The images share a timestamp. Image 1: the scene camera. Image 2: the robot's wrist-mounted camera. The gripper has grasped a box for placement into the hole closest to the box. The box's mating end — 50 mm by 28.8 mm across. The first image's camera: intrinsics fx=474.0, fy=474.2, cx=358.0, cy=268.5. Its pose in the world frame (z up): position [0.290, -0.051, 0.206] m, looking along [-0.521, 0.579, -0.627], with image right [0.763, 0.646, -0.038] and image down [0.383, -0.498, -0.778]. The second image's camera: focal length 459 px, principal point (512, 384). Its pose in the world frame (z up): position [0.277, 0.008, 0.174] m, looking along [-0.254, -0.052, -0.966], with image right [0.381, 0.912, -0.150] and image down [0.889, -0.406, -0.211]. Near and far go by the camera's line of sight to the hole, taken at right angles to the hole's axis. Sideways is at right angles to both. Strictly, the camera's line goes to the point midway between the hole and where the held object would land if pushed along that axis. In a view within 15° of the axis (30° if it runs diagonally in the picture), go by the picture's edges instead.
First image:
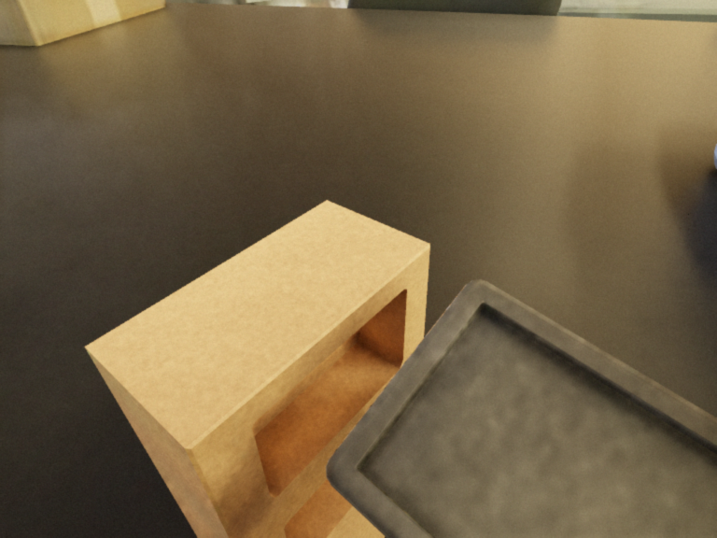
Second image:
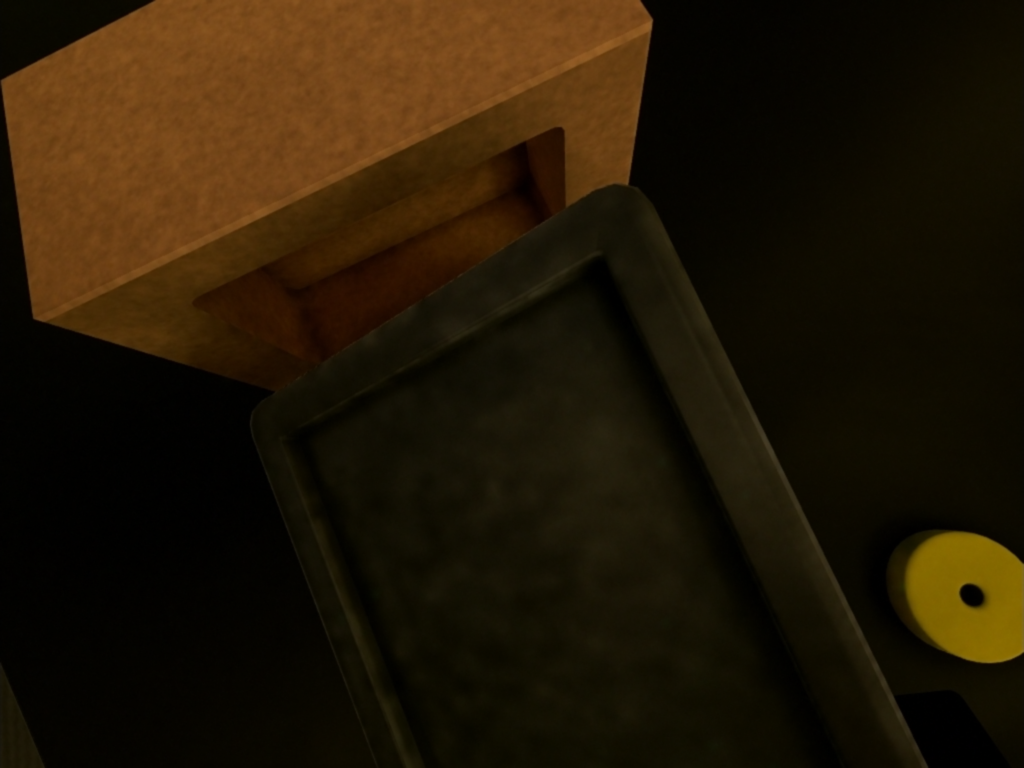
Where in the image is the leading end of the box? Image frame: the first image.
(406, 386)
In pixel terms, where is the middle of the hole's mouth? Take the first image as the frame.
(342, 389)
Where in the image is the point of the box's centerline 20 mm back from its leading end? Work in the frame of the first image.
(487, 447)
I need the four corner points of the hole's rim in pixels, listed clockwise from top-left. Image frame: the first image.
(248, 427), (406, 286), (404, 364), (272, 501)
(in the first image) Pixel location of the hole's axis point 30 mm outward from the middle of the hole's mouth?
(452, 464)
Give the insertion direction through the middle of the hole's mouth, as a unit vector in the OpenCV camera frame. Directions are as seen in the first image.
[-0.76, -0.38, 0.52]
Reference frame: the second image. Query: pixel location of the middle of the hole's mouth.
(412, 271)
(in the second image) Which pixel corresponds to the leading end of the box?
(462, 325)
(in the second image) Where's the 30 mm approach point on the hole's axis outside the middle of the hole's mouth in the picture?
(485, 459)
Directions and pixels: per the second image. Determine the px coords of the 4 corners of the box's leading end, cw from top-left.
(236, 412), (622, 164), (663, 248), (393, 395)
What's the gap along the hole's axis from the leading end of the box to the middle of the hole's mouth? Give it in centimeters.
1.48 cm
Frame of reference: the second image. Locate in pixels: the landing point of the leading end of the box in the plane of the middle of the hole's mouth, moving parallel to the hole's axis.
(422, 228)
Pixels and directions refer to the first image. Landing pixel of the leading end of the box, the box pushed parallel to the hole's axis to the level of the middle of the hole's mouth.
(354, 354)
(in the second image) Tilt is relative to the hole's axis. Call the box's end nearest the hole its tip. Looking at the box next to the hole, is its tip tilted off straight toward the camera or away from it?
Its tip is tilted off toward the camera.
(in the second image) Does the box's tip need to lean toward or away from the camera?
It needs to lean away from the camera.
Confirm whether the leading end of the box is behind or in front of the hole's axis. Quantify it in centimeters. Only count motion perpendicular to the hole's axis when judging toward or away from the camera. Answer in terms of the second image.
0.87 cm in front
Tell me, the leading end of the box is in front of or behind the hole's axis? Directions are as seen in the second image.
in front
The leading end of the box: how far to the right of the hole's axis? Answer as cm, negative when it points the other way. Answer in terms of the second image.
+0.36
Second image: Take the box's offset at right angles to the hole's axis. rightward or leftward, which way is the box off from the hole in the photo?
rightward
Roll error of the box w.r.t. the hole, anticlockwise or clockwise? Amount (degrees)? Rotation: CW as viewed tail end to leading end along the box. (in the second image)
20° anticlockwise
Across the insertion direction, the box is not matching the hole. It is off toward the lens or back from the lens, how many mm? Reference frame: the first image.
Toward the lens, 4.6 mm.
